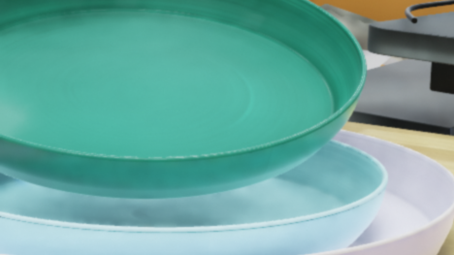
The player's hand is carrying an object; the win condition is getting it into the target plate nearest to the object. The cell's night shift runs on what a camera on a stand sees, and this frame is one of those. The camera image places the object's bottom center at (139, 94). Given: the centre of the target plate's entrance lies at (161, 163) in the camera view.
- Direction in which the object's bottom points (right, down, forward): [-0.12, 0.89, 0.43]
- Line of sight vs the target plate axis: 76°
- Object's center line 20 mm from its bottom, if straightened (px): (141, 46)
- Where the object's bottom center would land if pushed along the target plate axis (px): (138, 153)
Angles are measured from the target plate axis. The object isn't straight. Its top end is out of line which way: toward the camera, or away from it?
toward
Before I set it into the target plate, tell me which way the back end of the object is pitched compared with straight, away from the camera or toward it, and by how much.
Toward the camera by 17°
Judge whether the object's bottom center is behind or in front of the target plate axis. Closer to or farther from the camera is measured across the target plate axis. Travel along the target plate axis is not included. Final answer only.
Behind
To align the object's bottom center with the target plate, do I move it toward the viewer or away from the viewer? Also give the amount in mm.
Toward, 16.4 mm
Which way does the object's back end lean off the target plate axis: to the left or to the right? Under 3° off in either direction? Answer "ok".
ok
